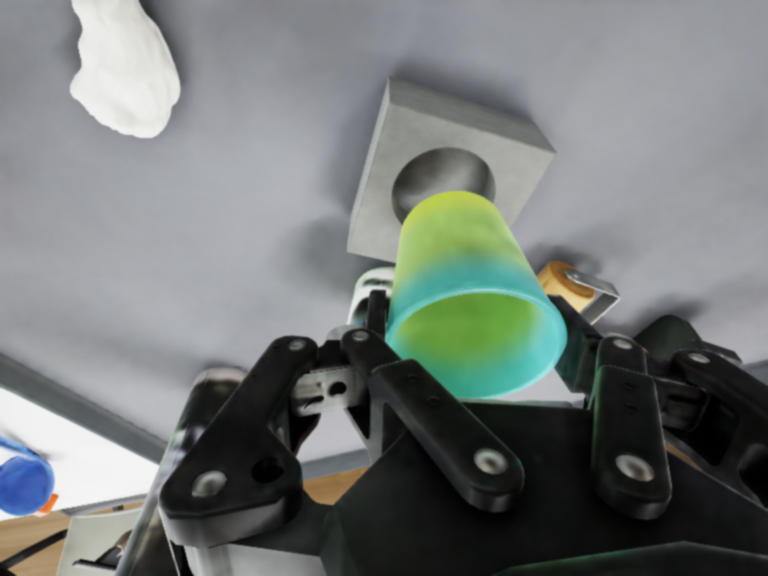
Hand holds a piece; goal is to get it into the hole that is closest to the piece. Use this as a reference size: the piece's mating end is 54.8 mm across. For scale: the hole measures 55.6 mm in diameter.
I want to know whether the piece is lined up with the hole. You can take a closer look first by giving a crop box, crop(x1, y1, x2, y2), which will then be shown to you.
crop(330, 90, 640, 400)
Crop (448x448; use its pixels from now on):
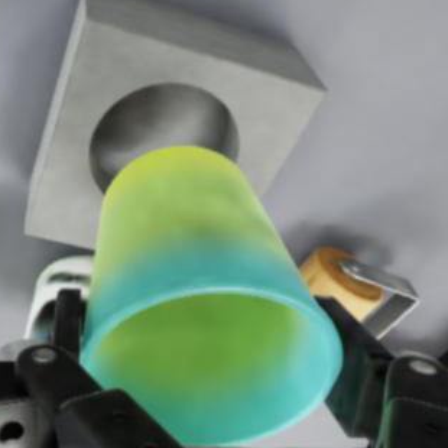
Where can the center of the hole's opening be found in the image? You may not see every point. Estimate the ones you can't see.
(163, 155)
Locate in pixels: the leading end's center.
(175, 209)
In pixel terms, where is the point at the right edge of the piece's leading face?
(249, 193)
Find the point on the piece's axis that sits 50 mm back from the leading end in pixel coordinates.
(192, 310)
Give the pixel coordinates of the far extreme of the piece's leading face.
(186, 262)
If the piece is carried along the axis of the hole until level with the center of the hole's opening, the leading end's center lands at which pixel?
(167, 172)
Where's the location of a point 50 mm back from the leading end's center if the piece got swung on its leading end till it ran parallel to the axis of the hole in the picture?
(196, 311)
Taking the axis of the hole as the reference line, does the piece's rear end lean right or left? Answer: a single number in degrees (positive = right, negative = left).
-1.0
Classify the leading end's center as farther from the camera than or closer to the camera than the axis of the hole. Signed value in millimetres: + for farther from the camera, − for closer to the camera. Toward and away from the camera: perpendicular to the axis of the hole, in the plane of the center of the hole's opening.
7.7
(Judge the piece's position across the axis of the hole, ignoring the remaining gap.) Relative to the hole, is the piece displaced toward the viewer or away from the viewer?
Away from the viewer
